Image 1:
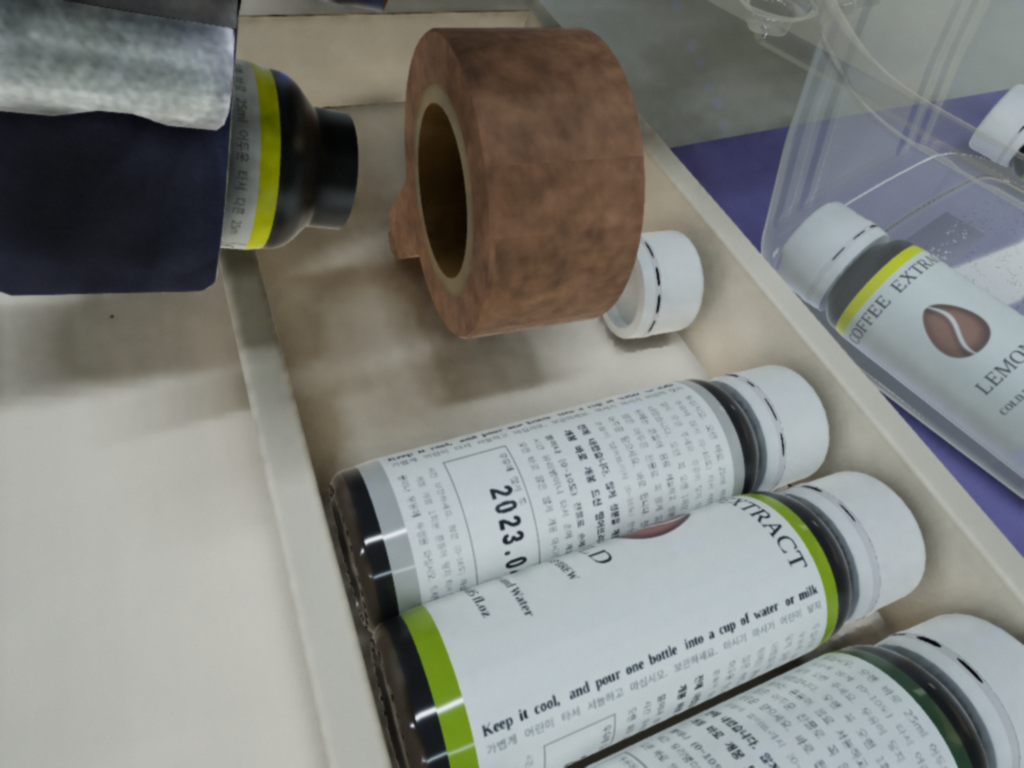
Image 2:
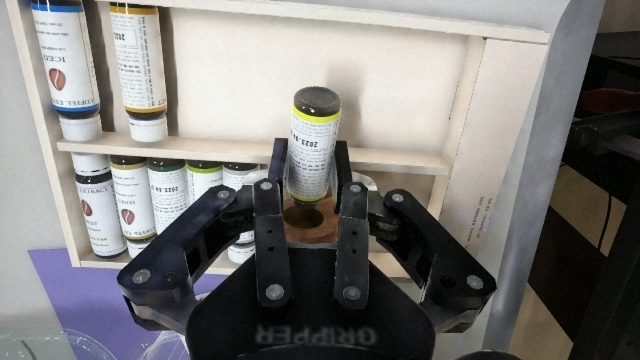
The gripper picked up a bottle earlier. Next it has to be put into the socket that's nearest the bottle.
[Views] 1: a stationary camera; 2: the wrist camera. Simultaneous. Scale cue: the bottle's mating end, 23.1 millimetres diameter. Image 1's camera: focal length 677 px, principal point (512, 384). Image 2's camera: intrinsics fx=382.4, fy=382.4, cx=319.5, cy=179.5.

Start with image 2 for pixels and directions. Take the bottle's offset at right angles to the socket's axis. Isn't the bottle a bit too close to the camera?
Yes

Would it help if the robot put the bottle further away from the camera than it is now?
Yes

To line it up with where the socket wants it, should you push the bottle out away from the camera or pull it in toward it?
Push out

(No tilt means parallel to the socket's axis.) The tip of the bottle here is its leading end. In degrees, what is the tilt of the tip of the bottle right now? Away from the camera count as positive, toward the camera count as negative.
+15°

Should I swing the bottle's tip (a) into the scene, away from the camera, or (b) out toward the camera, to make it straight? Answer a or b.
b

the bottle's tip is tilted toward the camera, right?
no
